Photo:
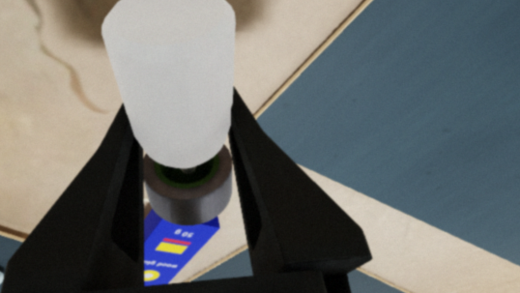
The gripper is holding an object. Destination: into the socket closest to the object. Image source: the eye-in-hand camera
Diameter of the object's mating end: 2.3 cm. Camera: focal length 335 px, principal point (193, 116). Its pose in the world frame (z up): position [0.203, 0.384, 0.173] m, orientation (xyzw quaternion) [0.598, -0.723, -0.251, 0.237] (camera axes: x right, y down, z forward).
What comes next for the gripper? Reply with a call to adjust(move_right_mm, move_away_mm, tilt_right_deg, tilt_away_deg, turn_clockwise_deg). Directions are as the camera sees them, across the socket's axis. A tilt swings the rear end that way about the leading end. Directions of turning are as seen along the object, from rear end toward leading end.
adjust(-0.5, 4.1, 1, 7, 0)
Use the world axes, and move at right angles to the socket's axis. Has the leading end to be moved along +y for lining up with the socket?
Yes
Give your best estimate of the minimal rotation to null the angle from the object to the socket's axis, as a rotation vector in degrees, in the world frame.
[1, 7, 0]
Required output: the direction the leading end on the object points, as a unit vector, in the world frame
[-0.99, 0.10, -0.13]
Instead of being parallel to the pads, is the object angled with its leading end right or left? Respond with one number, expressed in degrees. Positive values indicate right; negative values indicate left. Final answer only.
-1
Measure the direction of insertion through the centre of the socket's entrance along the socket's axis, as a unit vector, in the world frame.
[-0.99, 0.10, 0.00]
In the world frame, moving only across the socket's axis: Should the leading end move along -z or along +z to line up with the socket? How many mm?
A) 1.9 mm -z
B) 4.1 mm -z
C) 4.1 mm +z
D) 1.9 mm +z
B
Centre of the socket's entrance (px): (186, 161)
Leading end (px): (188, 167)
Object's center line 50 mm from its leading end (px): (178, 90)
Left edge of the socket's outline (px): (159, 165)
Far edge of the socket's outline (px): (184, 142)
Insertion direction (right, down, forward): [0.07, 0.76, 0.65]
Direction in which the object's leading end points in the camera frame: [0.06, 0.67, 0.74]
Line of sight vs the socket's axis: 42°
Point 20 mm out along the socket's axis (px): (182, 131)
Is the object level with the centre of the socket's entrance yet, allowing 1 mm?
Yes
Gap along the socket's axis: 0.5 mm
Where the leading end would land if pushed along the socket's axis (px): (188, 168)
